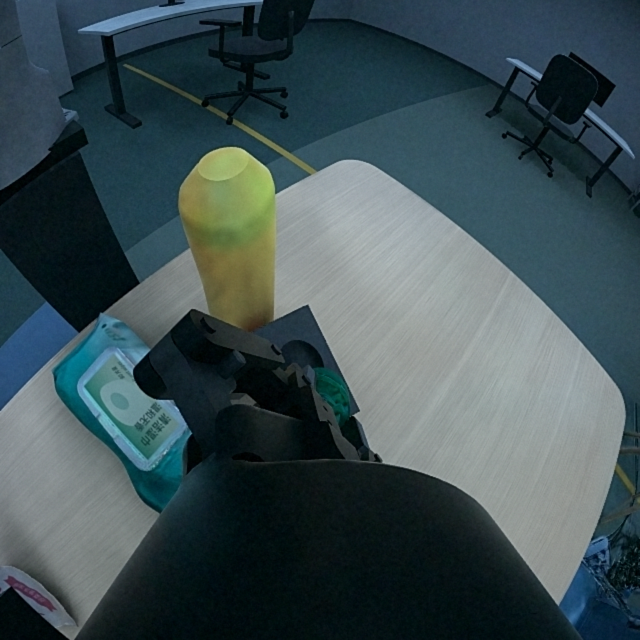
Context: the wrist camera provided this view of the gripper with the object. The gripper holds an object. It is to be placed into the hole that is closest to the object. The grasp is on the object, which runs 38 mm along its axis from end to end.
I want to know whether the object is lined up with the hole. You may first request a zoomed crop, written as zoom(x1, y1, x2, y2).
zoom(250, 300, 400, 450)
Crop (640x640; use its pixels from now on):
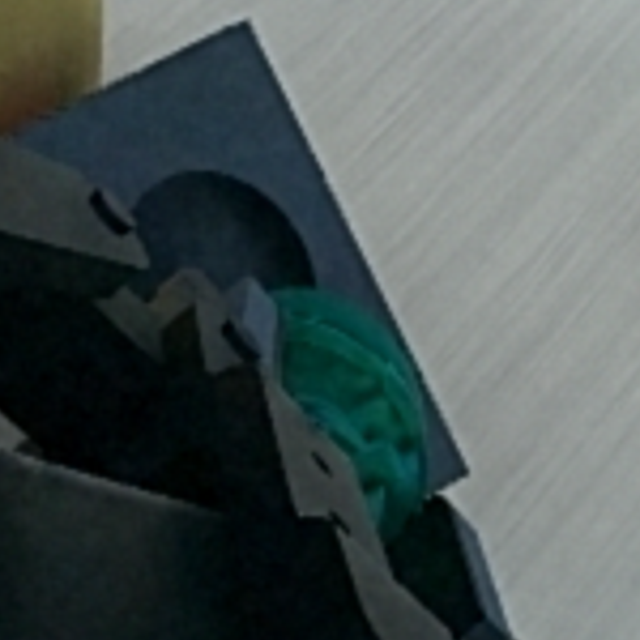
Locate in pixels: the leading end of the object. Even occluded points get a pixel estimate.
(315, 403)
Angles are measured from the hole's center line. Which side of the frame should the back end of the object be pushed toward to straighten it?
Right
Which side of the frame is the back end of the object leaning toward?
Left
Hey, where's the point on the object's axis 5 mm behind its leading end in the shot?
(314, 414)
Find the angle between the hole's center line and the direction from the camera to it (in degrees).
10°
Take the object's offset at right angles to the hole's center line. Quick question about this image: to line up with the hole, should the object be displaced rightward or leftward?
It should be displaced leftward.
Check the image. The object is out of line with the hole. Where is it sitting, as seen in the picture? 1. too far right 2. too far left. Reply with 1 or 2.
1
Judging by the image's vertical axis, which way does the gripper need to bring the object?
Up
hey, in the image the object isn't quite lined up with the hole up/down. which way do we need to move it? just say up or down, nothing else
up
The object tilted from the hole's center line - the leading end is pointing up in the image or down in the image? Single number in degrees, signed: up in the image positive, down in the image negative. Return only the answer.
+4
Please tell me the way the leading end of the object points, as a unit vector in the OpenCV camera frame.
[0.04, -0.07, 1.00]
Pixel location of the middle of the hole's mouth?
(215, 283)
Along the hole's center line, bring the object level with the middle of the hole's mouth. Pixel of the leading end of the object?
(284, 356)
